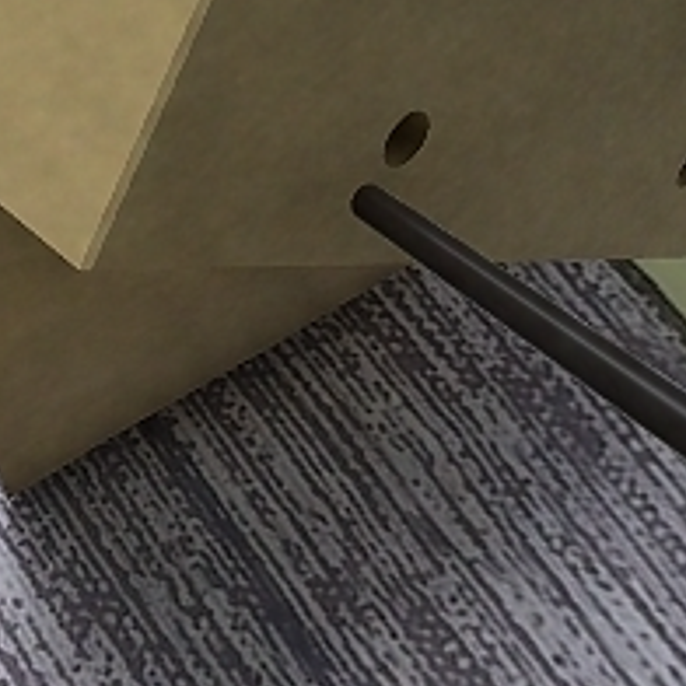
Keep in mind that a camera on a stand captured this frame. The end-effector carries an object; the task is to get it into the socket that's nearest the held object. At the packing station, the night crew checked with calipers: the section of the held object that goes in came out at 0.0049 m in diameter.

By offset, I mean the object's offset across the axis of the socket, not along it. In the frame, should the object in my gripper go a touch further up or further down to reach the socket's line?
up
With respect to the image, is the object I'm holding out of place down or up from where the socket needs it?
down
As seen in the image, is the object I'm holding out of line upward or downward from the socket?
downward
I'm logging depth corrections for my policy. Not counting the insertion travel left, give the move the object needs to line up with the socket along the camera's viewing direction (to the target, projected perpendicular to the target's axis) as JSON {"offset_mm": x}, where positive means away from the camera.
{"offset_mm": 8.5}
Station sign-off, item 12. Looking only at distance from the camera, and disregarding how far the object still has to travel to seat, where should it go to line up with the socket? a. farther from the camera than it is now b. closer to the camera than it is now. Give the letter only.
a
